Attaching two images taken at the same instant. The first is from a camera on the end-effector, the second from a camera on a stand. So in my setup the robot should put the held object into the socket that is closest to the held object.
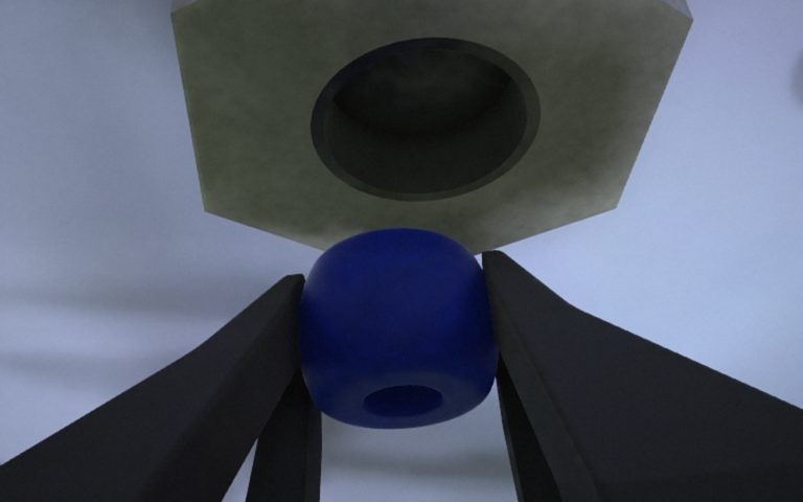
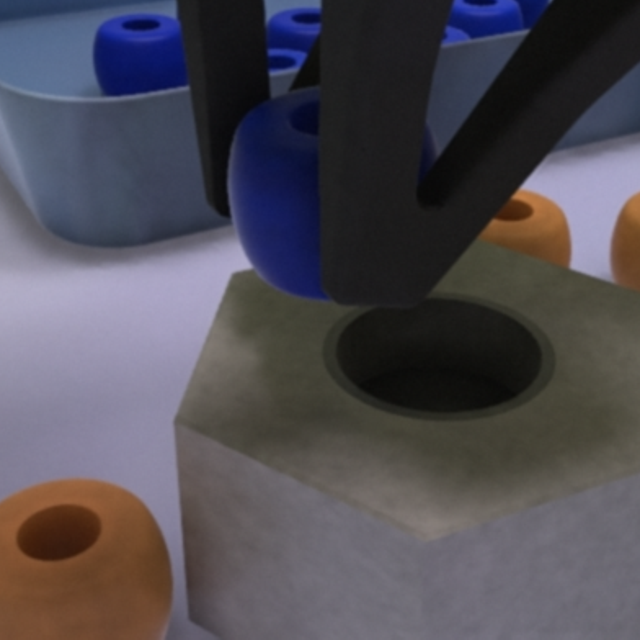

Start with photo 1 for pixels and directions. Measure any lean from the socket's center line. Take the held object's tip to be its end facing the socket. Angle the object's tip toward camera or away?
away
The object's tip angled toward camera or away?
toward
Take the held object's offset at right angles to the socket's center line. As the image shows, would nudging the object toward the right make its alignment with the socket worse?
No
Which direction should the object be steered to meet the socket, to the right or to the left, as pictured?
It should be steered to the right.
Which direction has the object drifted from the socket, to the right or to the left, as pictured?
It has drifted to the left.
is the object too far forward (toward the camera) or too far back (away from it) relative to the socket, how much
too far back, 12.5 mm
